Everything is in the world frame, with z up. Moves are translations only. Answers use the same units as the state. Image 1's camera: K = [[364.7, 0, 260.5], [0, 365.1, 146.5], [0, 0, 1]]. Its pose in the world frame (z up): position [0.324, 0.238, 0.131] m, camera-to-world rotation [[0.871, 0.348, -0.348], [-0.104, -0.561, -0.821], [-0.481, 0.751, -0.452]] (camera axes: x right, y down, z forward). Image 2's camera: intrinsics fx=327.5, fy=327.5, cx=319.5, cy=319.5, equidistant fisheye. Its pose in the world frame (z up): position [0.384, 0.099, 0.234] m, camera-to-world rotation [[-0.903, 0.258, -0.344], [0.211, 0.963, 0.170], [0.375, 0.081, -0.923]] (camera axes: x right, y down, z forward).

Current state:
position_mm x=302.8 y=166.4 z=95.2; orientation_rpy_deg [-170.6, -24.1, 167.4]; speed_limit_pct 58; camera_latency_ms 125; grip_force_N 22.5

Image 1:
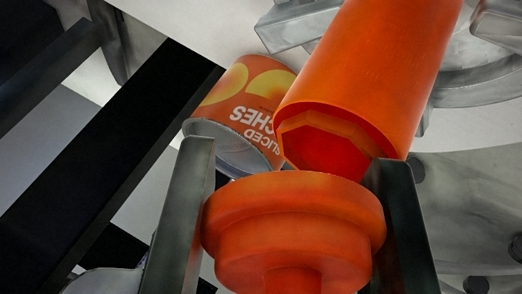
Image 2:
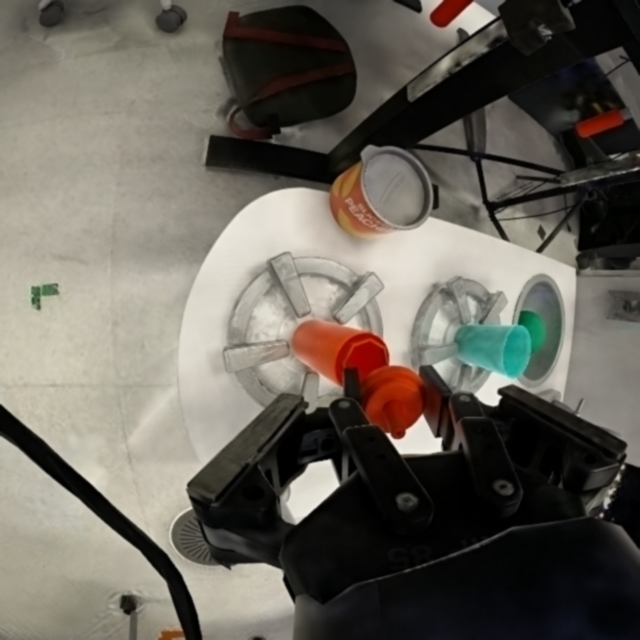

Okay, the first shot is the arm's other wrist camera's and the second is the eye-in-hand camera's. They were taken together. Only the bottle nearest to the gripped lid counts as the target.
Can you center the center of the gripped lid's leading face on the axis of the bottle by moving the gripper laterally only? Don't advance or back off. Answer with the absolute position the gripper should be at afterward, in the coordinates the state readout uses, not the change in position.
x=301.1 y=154.6 z=95.2

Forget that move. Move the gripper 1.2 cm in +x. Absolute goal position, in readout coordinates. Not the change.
x=314.8 y=166.4 z=95.2
